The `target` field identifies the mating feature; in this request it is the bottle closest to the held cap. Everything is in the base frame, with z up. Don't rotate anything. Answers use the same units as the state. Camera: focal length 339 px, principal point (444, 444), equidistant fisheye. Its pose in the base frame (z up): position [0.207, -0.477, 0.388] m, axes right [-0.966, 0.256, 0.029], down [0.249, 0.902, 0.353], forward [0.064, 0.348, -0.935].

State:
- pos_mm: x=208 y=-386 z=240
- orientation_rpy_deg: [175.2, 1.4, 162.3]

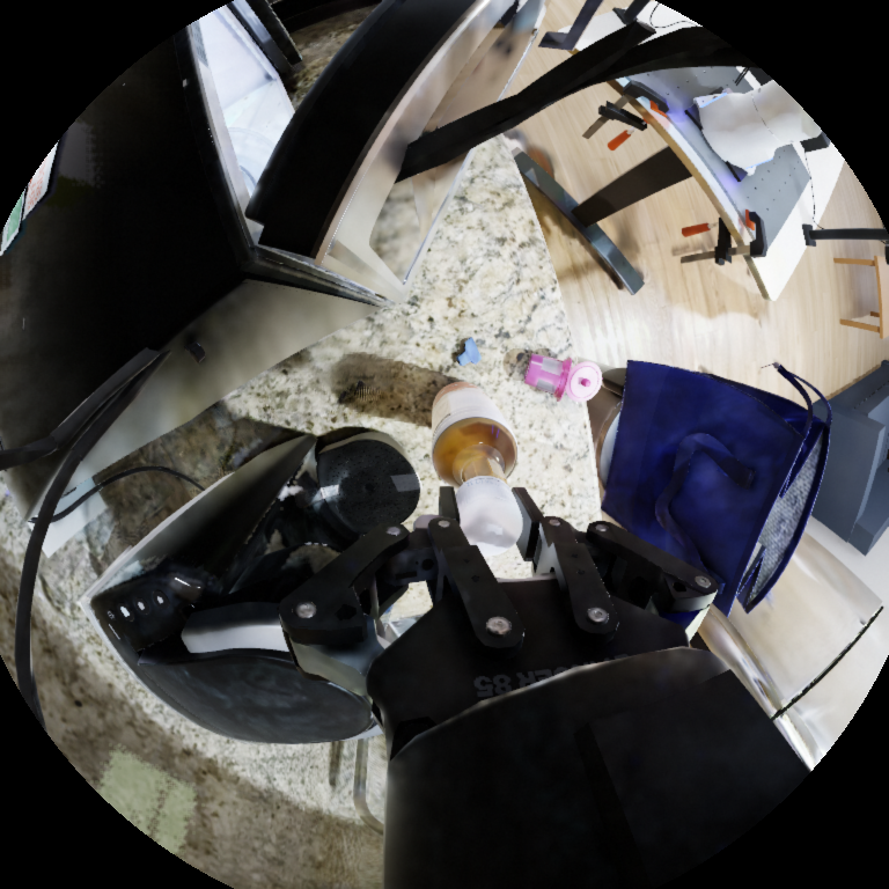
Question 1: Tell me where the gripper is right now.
x=208 y=-386 z=240
